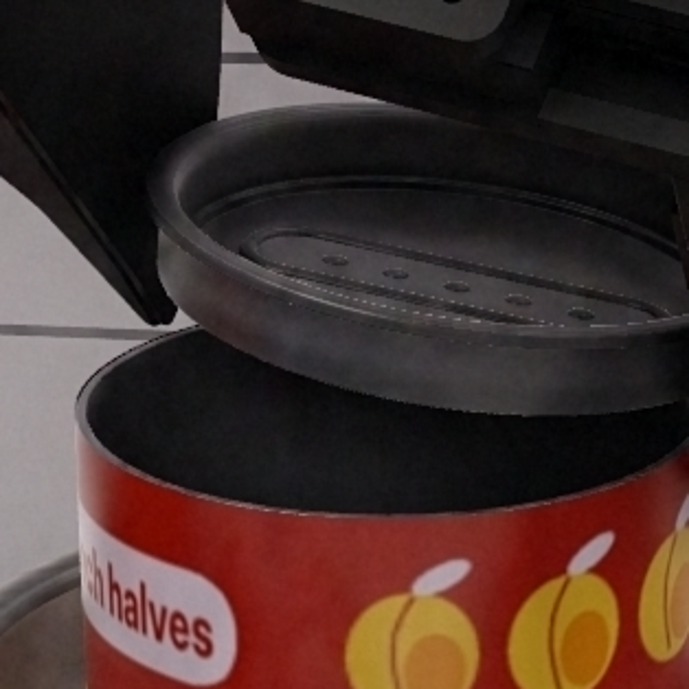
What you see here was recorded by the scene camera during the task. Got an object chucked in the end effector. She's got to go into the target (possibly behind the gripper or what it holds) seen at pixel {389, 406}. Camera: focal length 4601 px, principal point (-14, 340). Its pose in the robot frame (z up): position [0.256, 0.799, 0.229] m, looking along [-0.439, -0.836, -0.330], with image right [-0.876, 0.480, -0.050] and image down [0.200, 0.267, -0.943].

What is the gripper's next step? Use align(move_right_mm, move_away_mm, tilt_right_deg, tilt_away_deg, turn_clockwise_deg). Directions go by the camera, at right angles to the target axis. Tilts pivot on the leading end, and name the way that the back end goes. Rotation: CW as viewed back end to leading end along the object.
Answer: align(-6.8, -2.2, -8, 2, 0)

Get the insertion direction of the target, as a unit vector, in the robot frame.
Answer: [0.00, 0.00, -1.00]

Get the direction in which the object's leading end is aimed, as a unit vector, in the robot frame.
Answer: [0.10, -0.11, -0.99]

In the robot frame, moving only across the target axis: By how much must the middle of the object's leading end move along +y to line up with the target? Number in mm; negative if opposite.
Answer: -1.9
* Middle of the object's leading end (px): (455, 301)
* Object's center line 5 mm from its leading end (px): (461, 255)
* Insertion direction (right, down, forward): [0.05, 0.94, 0.33]
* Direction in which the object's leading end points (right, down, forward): [-0.09, 0.92, 0.38]
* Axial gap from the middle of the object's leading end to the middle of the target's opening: 10.5 mm
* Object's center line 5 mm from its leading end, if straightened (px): (454, 254)
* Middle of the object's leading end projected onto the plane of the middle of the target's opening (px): (456, 398)
